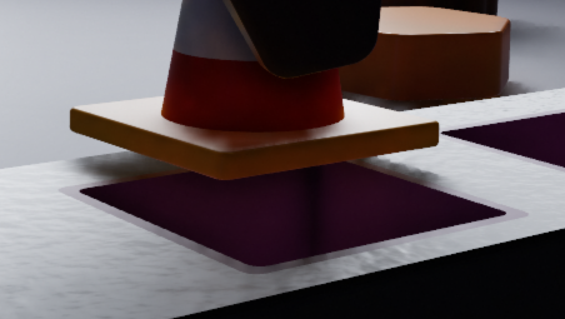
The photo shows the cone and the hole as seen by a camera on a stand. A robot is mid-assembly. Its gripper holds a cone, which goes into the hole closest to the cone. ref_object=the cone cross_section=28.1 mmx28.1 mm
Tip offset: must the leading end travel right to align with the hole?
yes
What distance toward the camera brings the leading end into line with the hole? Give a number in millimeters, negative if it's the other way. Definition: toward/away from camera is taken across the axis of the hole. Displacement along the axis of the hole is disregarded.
15.9
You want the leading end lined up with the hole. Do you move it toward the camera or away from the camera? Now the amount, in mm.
toward, 15.9 mm
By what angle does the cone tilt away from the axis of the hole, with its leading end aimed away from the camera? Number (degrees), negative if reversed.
-1.0
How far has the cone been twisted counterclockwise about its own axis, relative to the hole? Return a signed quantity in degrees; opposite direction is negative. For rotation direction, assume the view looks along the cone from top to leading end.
0.8
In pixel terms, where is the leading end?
[252, 138]
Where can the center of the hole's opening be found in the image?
[290, 201]
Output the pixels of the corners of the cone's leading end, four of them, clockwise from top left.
[65, 130], [276, 104], [444, 146], [221, 182]
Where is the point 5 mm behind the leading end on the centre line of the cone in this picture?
[253, 90]
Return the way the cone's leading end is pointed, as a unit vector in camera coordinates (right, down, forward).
[-0.02, 1.00, 0.03]
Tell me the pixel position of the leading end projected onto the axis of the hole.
[290, 177]
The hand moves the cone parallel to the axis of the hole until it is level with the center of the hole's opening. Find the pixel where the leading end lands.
[252, 160]
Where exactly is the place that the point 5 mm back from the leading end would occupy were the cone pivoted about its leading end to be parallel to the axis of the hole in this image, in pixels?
[253, 90]
